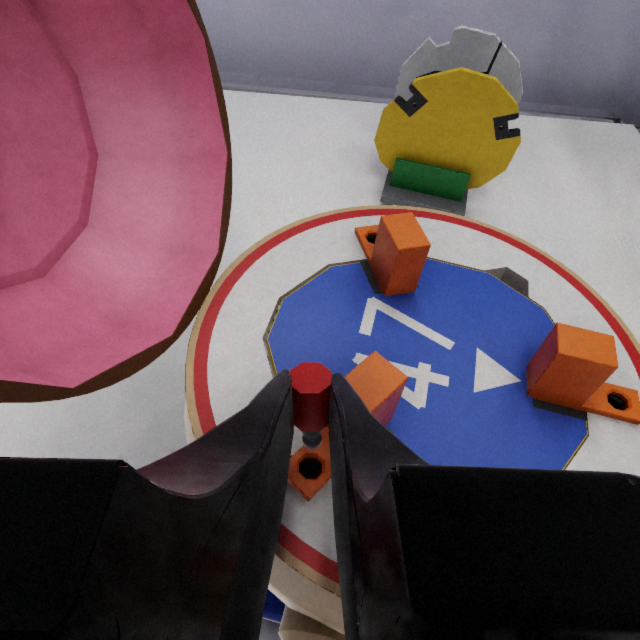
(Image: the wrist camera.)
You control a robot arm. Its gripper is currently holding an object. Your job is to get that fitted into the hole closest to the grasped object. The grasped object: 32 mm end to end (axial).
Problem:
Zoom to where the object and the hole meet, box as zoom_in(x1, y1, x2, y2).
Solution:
zoom_in(240, 360, 380, 500)
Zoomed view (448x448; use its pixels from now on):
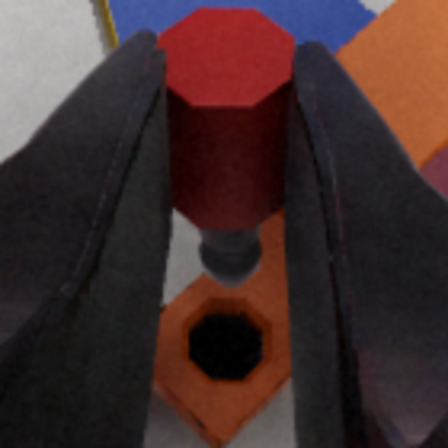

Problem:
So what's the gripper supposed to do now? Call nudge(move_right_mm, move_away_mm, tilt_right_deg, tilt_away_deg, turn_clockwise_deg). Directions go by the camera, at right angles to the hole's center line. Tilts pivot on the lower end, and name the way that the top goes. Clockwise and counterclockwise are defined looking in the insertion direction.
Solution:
nudge(0.6, -2.2, 7, -11, 0)
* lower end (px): (231, 280)
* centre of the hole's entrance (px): (226, 340)
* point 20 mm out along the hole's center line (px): (243, 251)
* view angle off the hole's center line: 24°
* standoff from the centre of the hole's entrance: 9.3 mm
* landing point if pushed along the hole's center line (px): (224, 319)
